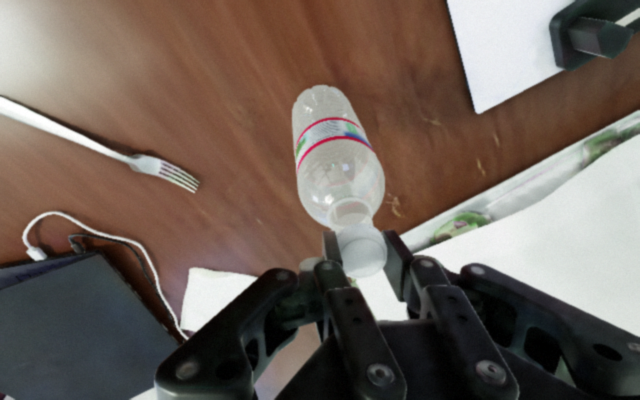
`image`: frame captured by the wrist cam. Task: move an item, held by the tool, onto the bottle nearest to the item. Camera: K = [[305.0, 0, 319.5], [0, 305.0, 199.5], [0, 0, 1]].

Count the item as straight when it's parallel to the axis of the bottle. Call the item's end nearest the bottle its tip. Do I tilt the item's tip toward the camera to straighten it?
Yes.
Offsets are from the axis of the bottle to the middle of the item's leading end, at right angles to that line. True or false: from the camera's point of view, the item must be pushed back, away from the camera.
True
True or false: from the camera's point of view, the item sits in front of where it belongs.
True
